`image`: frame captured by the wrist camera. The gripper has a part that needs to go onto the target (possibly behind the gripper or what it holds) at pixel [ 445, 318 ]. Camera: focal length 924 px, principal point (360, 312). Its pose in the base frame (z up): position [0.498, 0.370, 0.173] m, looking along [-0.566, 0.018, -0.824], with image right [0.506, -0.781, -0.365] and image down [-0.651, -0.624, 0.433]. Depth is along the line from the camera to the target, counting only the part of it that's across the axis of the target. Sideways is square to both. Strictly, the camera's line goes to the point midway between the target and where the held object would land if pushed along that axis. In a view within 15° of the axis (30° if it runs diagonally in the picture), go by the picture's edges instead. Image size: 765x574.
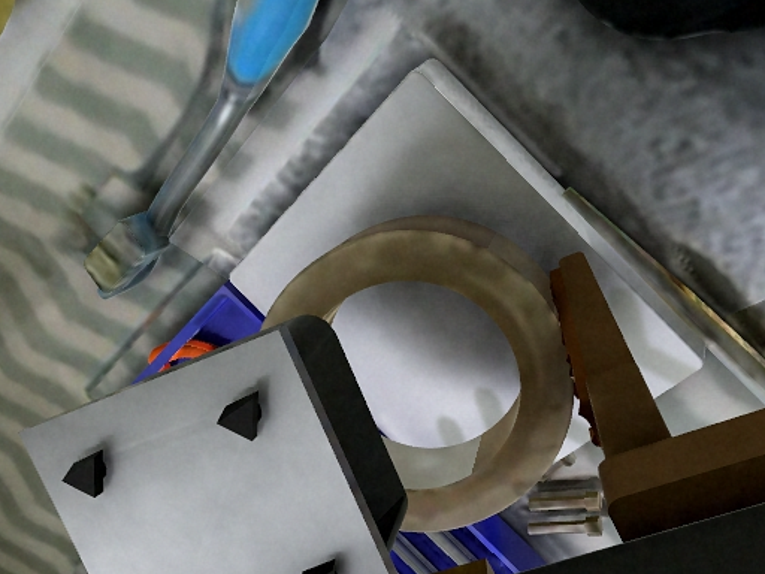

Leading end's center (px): (425, 355)
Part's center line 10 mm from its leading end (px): (416, 371)
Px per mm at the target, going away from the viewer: 4.3
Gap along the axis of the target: 14.9 mm
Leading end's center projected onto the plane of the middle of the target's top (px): (448, 320)
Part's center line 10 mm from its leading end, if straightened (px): (407, 382)
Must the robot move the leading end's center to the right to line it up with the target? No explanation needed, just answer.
No
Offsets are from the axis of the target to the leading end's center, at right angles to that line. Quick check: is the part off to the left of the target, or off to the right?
It's off to the right.
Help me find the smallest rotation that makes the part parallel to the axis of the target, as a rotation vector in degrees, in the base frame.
[1, -16, 0]
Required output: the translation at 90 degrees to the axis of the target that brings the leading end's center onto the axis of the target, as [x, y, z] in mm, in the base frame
[0.1, 0.7, 0.0]
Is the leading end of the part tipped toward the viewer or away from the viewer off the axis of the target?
Away
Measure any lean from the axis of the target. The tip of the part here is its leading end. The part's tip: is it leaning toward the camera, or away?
away
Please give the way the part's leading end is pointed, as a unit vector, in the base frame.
[-0.28, -0.01, -0.96]
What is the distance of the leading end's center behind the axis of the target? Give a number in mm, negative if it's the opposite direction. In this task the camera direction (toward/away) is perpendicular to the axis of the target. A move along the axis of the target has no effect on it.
0.1
